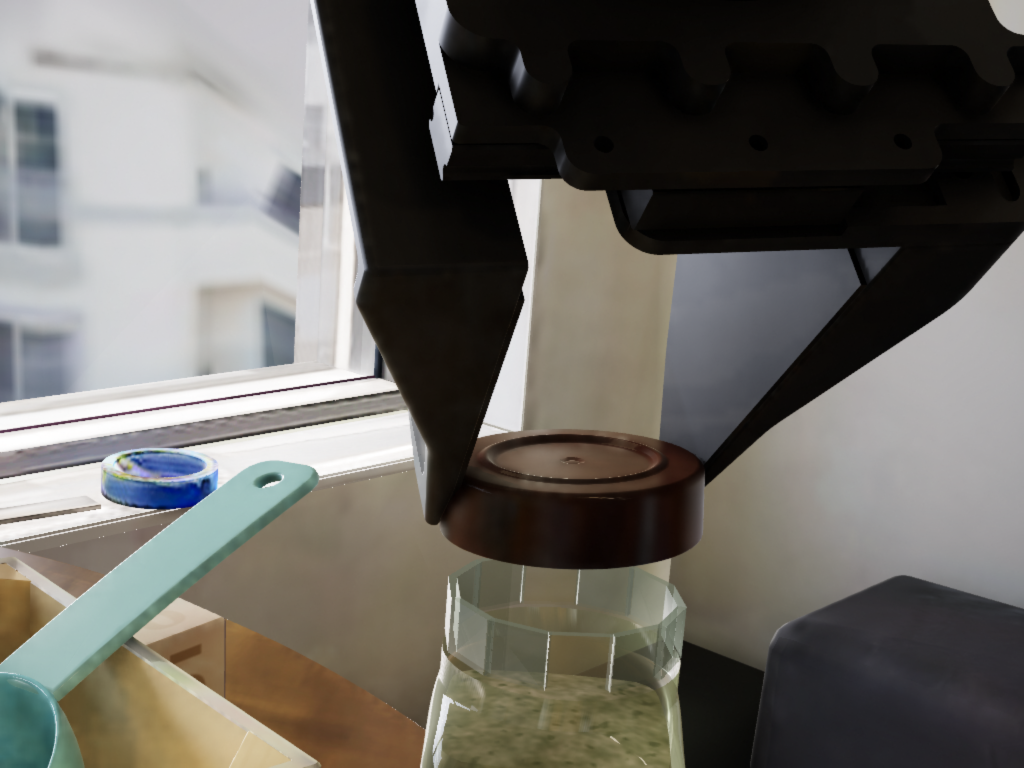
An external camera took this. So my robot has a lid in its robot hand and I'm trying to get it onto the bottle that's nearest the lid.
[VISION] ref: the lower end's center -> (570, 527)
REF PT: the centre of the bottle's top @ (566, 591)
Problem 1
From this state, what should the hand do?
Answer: Tilt the lid's top 4° right, pivoting on its lower end. Shift the lid 13.6 mm closer to the camera. Then slide it straight on.
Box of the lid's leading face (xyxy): [440, 490, 702, 570]
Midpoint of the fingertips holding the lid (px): (548, 482)
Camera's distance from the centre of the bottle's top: 24.2 cm
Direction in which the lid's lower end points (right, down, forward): [-0.01, 0.98, 0.21]
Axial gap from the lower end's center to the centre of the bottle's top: 6.6 mm
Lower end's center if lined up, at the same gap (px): (569, 552)
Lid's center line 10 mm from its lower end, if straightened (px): (575, 470)
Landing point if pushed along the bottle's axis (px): (567, 563)
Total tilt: 4°
